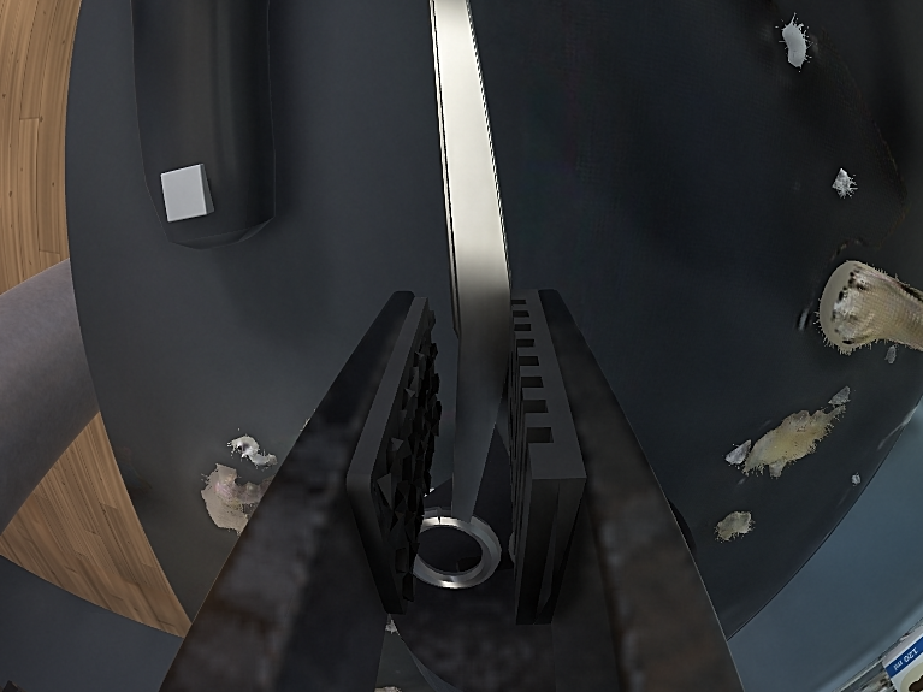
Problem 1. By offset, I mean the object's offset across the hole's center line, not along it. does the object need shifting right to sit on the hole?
yes

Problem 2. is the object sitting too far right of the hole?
no

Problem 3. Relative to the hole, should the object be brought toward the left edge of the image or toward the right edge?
It should be brought toward the right edge.

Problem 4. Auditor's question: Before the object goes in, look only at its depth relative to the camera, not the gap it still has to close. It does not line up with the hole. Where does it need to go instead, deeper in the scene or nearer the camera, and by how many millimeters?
Deeper in the scene, 17.0 mm

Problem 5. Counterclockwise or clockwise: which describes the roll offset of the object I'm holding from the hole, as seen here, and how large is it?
Clockwise, 6°.

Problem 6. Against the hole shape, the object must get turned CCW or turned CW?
CCW
